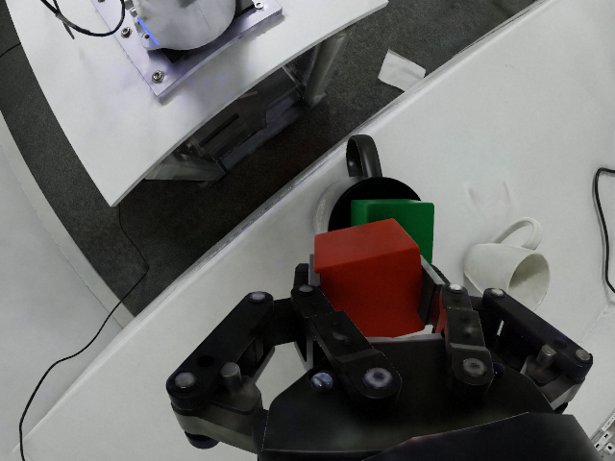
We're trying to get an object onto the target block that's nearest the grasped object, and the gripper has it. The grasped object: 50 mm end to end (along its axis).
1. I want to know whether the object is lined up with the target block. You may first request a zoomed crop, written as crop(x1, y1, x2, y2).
crop(190, 140, 510, 460)
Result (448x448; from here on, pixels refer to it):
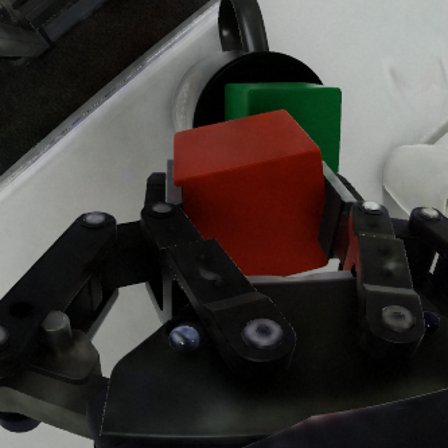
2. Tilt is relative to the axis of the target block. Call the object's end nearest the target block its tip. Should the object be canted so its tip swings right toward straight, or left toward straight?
Left
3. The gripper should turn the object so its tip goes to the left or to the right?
So the tip goes to the left.
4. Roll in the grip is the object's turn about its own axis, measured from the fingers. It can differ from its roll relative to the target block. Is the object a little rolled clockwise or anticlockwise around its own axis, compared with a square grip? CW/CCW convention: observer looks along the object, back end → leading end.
anticlockwise
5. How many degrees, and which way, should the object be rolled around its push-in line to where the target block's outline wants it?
12.1° clockwise.
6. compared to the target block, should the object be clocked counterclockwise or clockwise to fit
clockwise
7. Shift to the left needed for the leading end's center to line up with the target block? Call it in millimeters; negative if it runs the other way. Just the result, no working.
-31.9
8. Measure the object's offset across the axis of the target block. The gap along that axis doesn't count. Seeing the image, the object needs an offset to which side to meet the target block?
The right
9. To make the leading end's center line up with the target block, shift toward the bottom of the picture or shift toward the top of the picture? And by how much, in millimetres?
11.4 mm up
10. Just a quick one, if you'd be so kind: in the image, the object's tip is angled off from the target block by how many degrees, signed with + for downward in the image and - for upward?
-8.9°
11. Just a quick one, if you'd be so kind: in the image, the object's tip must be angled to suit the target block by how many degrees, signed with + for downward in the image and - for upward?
+8.9°
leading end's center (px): [239, 170]
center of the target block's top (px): [297, 139]
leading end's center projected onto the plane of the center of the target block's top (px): [233, 164]
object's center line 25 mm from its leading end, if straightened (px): [255, 187]
